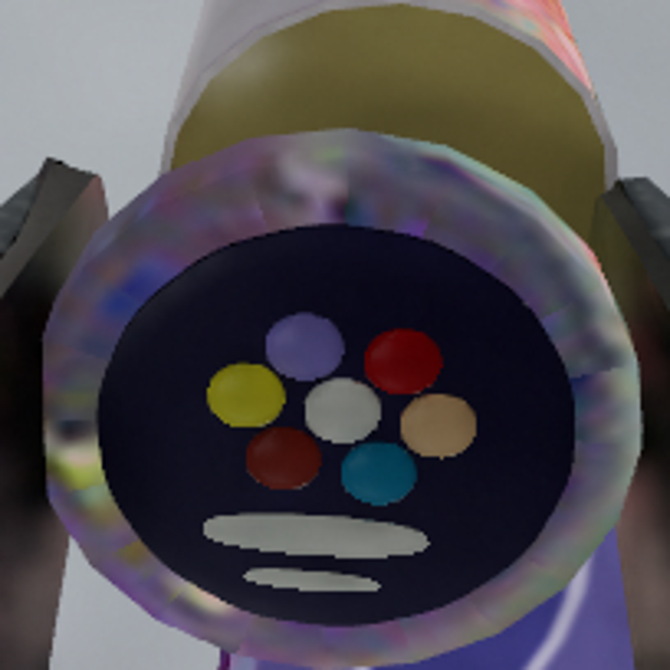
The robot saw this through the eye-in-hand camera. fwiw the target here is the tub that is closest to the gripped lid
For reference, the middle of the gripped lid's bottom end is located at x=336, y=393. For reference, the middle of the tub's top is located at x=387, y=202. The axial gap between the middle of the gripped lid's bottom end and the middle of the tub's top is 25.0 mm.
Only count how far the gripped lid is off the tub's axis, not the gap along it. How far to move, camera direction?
1.8 mm toward the camera.
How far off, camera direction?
1.8 mm too far from the camera.
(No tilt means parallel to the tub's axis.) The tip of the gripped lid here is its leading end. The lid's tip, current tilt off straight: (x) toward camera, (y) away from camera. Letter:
y
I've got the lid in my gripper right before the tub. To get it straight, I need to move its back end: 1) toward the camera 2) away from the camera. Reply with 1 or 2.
2
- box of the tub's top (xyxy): [240, 72, 536, 322]
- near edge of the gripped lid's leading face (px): x=329, y=127
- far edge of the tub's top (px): x=388, y=323
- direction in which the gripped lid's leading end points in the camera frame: [0.02, -0.36, 0.93]
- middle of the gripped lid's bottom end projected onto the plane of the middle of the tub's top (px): x=337, y=218
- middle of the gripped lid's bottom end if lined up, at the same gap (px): x=395, y=375
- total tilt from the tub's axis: 4°
